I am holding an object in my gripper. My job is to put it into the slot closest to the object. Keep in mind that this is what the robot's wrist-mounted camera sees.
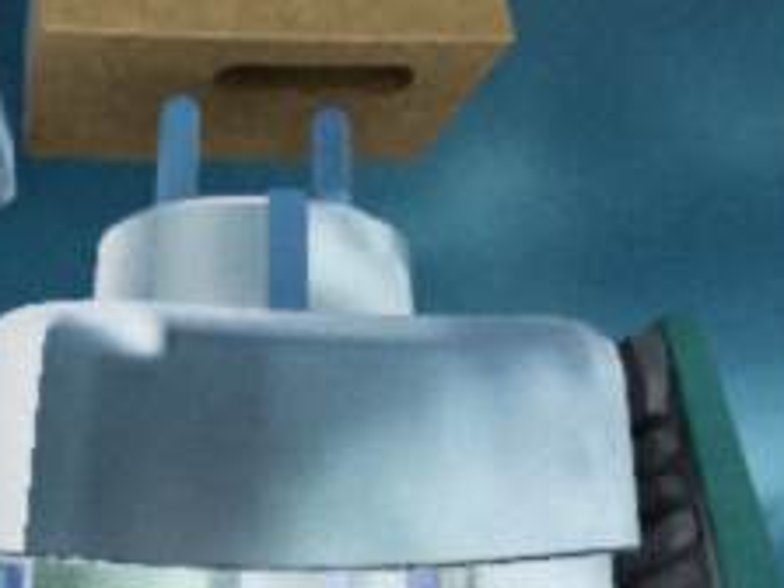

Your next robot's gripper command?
Tilt the object's back end 6° right, pivoting on its leading end. Shift the object 0.76 cm right and 0.32 cm to the far side. Then slide it straight in.
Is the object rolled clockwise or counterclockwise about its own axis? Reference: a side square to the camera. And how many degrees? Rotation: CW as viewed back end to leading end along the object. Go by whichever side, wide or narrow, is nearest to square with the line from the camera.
11° clockwise
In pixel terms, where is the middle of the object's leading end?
(256, 104)
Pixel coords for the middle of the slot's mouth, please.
(314, 81)
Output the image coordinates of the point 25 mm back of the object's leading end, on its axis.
(253, 294)
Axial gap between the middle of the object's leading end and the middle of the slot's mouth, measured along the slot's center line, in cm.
0.39 cm
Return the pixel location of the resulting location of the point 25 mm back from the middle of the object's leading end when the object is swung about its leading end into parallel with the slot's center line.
(277, 292)
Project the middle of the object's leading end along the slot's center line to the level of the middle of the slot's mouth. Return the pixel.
(254, 77)
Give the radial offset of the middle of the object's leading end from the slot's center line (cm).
0.82
